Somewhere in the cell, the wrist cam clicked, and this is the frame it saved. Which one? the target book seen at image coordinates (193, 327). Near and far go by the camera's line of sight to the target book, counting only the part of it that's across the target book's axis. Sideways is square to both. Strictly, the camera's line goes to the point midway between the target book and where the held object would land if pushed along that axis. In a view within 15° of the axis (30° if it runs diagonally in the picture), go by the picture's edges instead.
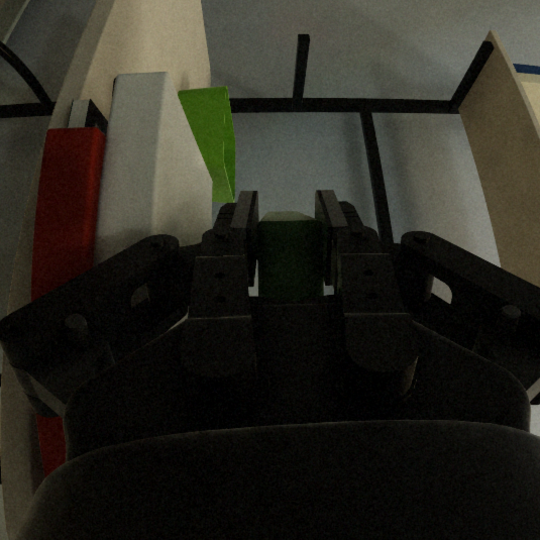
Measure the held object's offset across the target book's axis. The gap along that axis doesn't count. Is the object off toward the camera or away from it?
away
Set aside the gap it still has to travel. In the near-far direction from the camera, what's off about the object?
It's too far from the camera.
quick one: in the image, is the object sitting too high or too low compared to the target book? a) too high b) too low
b
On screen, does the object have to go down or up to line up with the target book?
Up
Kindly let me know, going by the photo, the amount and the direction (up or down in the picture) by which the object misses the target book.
Down, 25 mm
